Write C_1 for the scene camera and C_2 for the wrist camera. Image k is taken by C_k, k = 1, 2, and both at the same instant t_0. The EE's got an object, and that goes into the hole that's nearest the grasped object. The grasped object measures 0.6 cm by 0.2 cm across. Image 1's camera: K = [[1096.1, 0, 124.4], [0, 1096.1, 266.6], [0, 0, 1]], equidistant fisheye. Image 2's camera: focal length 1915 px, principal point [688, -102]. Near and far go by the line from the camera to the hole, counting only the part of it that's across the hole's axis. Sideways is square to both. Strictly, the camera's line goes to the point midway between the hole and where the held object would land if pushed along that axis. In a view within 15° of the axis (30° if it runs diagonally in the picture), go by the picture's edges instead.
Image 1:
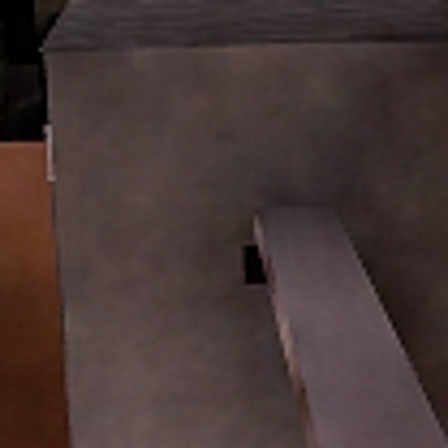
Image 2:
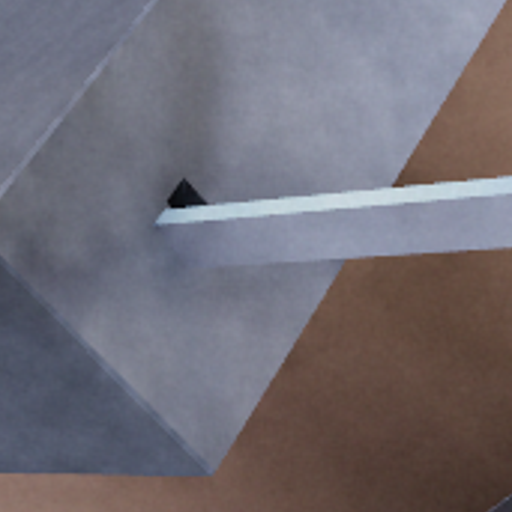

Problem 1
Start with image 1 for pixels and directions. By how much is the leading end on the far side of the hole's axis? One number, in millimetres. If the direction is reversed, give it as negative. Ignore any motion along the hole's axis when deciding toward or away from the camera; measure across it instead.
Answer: -3.2

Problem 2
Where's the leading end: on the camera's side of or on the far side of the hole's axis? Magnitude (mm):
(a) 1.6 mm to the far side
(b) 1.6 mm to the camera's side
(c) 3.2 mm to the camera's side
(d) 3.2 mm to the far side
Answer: c

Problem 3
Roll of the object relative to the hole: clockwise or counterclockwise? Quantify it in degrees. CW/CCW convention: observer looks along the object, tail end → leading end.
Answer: 3.0° clockwise

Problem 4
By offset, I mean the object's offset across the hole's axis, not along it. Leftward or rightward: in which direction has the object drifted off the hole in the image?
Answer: Rightward

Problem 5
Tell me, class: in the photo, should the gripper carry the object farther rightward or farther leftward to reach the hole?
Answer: It should carry it farther leftward.
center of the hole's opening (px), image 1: [290, 263]
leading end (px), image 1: [294, 220]
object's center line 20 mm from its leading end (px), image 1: [333, 326]
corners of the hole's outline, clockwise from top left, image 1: [243, 245], [336, 241], [335, 280], [244, 283]
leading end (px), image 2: [177, 239]
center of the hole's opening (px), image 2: [197, 214]
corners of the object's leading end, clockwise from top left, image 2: [165, 209], [201, 253], [189, 268], [153, 225]
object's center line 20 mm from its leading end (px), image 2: [318, 228]
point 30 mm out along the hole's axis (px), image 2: [417, 190]
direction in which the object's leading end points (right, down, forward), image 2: [-0.79, 0.16, 0.59]
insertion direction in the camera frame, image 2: [-0.80, 0.17, 0.58]
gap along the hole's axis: 0.2 mm
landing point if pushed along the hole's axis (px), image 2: [176, 239]
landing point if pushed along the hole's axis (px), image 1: [294, 220]

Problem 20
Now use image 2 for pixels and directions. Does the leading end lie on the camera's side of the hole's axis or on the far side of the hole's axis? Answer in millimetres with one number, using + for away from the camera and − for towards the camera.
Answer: -2.7
